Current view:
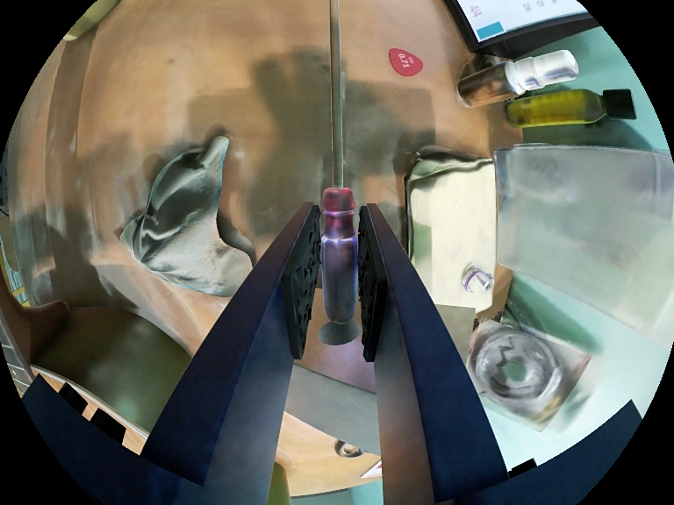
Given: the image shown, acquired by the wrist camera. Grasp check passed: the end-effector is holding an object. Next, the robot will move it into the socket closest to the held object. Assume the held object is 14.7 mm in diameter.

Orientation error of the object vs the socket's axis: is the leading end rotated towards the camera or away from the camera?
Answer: Away
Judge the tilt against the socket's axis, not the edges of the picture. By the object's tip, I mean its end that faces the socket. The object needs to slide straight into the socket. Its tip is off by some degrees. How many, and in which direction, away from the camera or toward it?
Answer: 3 degrees, away from the camera.
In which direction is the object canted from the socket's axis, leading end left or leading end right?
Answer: Left
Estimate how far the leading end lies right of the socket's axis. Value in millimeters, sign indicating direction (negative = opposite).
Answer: 2
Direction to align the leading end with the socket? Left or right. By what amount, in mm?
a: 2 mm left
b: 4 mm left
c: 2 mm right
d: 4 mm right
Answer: a
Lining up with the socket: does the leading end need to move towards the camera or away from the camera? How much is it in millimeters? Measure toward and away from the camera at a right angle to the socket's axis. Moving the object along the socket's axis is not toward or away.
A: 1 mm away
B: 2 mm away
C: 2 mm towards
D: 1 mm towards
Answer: C
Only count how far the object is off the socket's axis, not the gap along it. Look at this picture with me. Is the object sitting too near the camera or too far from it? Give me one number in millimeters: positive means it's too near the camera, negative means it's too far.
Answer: -2 mm
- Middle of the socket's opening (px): [339, 331]
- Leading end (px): [340, 317]
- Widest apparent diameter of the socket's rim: 44 px
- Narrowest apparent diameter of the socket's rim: 25 px
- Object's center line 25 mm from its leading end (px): [339, 267]
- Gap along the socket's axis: 6 mm
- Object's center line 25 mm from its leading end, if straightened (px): [330, 267]
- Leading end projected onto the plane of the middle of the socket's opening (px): [342, 327]
